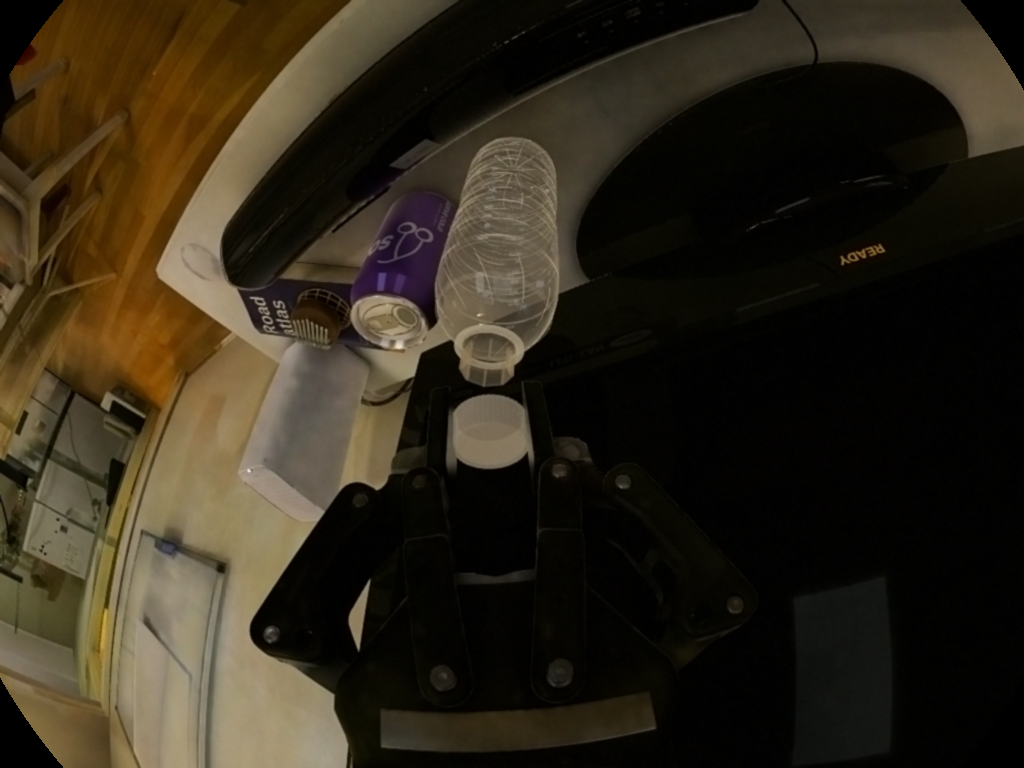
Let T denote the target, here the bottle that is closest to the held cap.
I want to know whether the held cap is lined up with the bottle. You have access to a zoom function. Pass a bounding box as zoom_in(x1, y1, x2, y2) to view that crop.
zoom_in(380, 310, 600, 530)
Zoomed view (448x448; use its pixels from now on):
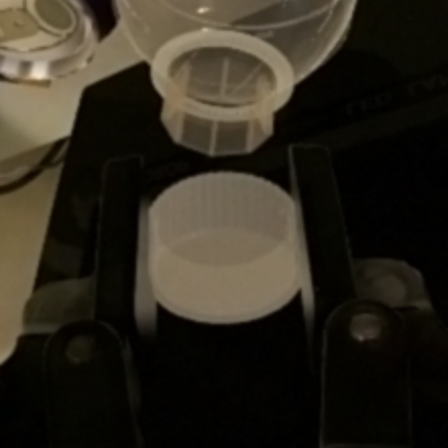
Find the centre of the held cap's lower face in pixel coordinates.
[222, 224]
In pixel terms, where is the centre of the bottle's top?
[216, 126]
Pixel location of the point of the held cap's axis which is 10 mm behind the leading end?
[224, 266]
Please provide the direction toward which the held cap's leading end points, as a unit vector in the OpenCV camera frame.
[-0.07, -0.69, 0.72]
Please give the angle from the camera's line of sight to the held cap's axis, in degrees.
49
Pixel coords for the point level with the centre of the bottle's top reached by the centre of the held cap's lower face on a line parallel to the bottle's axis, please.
[235, 109]
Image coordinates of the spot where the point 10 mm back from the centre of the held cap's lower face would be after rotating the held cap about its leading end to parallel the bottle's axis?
[217, 272]
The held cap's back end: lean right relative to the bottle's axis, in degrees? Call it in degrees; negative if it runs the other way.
+6
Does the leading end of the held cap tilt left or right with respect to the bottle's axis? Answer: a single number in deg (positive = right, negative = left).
-6
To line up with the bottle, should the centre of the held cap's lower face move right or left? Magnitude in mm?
3.4 mm left
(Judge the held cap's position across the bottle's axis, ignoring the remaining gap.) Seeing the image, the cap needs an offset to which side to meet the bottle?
The left
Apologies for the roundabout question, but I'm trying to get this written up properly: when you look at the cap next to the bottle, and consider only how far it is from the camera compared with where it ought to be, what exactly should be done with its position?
Move it farther from the camera
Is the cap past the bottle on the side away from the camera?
No
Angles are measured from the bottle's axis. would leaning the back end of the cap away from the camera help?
yes
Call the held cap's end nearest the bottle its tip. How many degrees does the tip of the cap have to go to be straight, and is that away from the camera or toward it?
14°, toward the camera
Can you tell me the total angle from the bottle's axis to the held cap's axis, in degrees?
15
